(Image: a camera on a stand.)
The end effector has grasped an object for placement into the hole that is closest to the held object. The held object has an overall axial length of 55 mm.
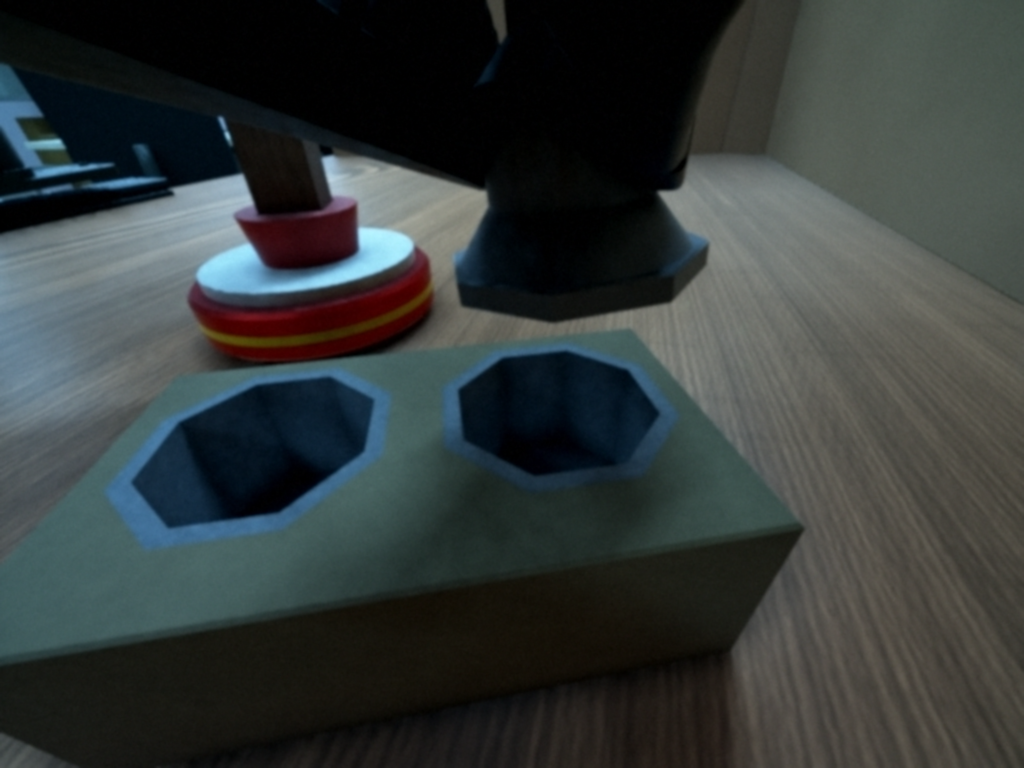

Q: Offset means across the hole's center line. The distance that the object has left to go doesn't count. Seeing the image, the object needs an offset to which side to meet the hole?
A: The left

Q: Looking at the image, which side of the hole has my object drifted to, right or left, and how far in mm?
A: Right, 2.2 mm

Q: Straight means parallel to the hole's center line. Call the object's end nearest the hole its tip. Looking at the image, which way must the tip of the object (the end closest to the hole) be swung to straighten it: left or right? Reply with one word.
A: left

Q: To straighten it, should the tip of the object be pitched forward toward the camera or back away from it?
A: The tip should be pitched back away from the camera.
